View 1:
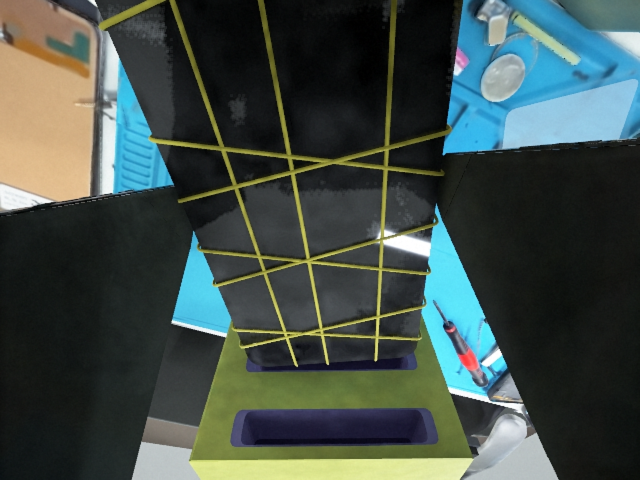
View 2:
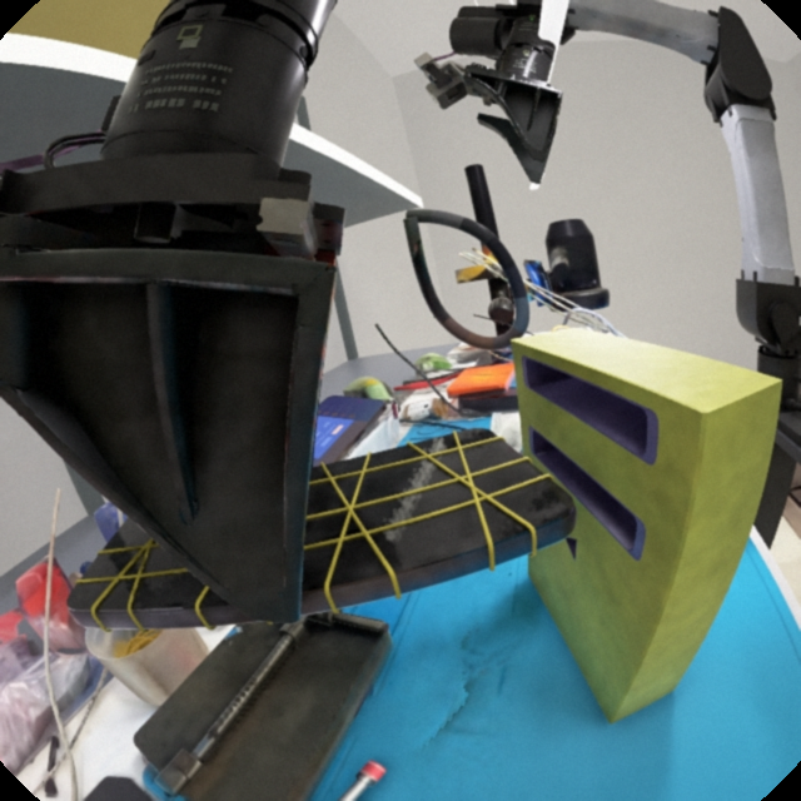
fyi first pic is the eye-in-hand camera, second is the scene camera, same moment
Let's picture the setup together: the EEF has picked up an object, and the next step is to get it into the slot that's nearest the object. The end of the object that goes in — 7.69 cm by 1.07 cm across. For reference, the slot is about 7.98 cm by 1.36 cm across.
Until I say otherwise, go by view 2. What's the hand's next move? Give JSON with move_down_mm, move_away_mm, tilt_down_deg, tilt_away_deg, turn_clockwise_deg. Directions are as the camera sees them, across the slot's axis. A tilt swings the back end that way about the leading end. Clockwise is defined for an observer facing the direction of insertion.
{"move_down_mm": 9.7, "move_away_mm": 6.1, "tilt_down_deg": -2, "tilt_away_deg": 5, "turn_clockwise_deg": 0}

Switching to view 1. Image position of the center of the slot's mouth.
[331, 358]

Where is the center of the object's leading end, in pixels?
[332, 356]

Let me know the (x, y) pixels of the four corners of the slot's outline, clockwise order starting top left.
[257, 347], [404, 346], [410, 369], [253, 370]

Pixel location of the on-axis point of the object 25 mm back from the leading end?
[327, 321]

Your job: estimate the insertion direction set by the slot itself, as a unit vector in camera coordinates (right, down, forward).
[0.01, 0.82, 0.58]

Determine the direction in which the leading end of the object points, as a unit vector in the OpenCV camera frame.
[0.11, 0.80, 0.58]

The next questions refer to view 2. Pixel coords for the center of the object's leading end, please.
[528, 465]

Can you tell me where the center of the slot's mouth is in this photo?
[574, 479]

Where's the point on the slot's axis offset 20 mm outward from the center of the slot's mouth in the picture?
[527, 494]

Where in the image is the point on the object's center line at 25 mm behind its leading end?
[462, 486]

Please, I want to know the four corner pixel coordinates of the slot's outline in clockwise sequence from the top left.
[532, 427], [638, 520], [632, 554], [533, 453]

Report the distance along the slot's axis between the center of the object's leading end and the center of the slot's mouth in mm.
18.6 mm

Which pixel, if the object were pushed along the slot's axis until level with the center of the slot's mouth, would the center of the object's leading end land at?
[574, 452]

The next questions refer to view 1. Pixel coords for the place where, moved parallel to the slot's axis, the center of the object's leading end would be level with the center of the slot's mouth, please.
[332, 378]
